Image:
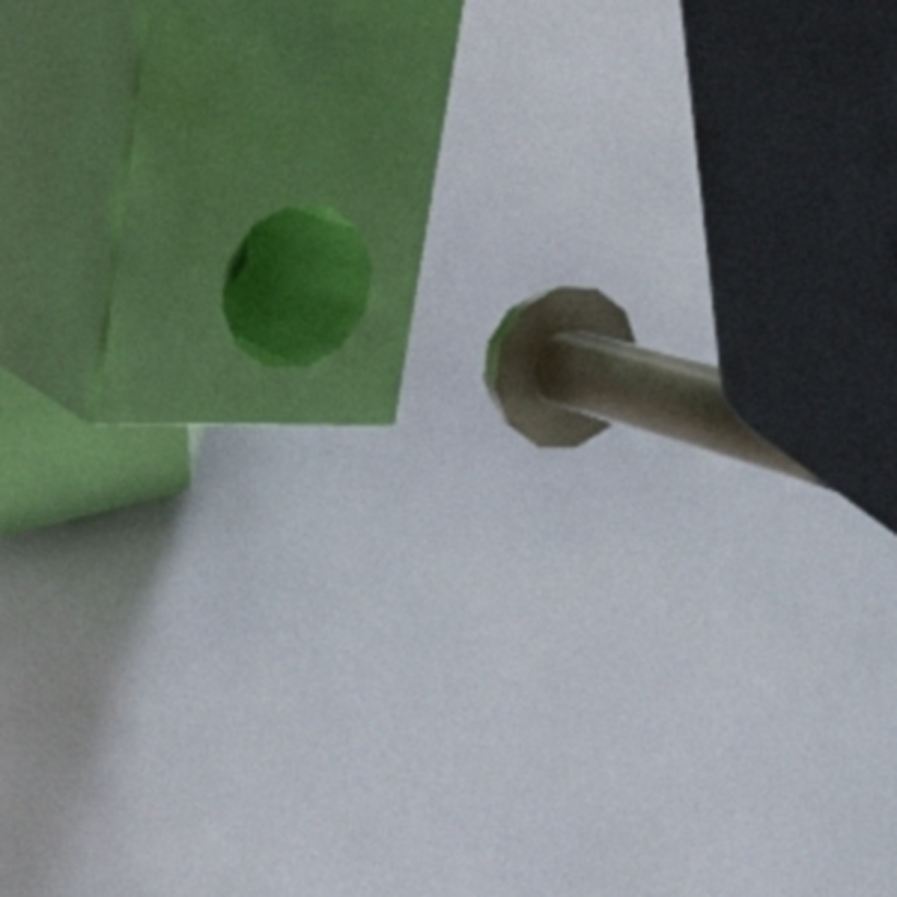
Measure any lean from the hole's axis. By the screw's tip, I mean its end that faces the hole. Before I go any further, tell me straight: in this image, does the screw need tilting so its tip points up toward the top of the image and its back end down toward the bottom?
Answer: Yes

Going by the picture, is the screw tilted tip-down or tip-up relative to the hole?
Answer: tip-down

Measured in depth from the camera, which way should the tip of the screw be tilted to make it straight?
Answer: Toward the camera

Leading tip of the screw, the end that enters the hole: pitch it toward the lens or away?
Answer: Toward the lens

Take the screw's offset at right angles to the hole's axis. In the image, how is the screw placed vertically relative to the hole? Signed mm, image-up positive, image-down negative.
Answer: +1 mm

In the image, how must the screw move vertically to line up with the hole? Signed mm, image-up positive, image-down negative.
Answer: -1 mm

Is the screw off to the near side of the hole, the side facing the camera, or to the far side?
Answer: near
